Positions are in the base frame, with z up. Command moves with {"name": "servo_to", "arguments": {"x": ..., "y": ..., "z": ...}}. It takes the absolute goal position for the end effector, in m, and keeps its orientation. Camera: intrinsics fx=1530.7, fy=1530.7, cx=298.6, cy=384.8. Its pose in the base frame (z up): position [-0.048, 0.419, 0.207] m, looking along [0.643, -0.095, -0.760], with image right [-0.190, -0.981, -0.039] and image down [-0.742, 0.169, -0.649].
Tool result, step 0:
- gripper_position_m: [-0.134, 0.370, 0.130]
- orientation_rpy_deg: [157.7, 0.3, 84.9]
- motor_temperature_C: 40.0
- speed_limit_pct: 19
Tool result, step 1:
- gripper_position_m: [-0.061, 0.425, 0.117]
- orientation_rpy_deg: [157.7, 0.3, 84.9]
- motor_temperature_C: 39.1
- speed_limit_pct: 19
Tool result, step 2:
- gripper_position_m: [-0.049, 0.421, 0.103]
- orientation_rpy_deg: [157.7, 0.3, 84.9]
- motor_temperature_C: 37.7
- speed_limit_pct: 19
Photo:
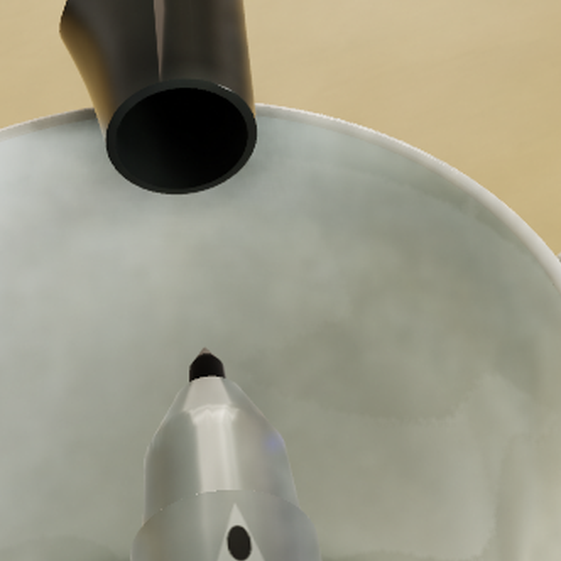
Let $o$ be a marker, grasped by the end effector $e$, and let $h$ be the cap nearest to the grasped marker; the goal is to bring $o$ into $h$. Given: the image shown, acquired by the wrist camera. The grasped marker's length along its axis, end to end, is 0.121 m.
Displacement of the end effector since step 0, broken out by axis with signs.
[0.085, 0.051, -0.027]

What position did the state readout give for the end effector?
[-0.049, 0.421, 0.103]

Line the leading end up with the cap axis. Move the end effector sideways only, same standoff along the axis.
{"name": "servo_to", "arguments": {"x": -0.049, "y": 0.421, "z": 0.100}}
